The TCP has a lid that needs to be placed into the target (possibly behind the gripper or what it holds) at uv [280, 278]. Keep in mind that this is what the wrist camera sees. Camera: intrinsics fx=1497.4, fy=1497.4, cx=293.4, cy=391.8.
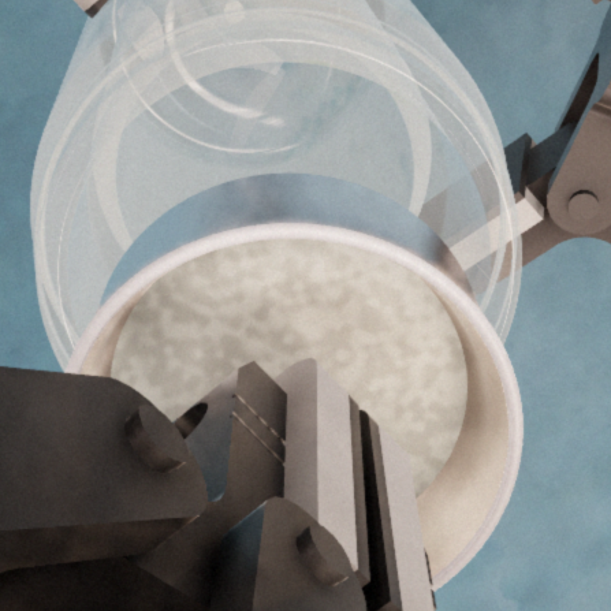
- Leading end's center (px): (288, 359)

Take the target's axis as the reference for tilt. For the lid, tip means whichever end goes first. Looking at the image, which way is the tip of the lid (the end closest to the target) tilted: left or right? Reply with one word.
right

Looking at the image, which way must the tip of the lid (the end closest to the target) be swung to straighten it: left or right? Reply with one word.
left

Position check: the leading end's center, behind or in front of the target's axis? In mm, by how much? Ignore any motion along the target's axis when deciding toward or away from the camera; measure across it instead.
6.9 mm behind

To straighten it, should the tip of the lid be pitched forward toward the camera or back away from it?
The tip should be pitched back away from the camera.

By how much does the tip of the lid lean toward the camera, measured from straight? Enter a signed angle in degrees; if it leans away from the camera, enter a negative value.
2.9°
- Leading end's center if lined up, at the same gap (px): (285, 305)
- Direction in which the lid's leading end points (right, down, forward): [-0.01, -0.45, 0.89]
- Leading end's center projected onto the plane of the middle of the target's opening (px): (283, 329)
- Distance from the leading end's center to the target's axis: 6.9 mm
